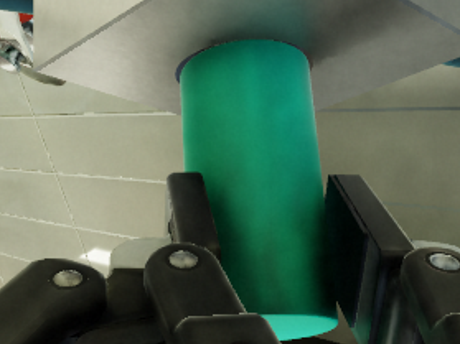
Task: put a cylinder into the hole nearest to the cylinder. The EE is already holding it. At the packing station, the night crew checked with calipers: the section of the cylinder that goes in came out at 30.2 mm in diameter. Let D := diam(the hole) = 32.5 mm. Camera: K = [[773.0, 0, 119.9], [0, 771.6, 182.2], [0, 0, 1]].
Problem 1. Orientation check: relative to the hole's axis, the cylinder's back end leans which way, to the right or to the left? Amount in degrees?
right, 1°
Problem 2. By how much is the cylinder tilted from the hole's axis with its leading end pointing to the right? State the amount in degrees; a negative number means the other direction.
-1
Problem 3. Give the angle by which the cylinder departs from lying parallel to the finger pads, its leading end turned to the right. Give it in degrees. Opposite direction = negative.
-2
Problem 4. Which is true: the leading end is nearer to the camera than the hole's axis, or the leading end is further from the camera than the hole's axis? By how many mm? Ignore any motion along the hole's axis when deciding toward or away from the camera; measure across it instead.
nearer, 2.3 mm
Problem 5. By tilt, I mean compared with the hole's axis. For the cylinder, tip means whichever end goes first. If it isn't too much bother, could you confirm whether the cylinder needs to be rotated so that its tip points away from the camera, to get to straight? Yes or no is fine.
No
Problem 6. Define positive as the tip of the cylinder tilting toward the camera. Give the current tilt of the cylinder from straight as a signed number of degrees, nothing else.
-5
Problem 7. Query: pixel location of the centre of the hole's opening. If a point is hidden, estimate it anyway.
(243, 70)
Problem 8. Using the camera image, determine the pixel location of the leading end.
(243, 71)
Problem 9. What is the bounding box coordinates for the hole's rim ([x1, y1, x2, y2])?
[175, 39, 313, 97]
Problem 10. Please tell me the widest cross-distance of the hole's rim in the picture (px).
138 px
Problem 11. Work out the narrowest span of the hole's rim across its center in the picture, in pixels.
57 px
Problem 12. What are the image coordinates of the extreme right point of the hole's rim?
(313, 64)
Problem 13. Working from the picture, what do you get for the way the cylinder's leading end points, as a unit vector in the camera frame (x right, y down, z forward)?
[-0.02, -0.93, 0.37]
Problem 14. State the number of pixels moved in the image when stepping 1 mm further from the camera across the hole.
1.8
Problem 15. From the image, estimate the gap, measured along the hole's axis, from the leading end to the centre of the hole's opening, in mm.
1.3 mm
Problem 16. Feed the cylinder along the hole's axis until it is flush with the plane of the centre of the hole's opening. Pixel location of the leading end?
(243, 66)
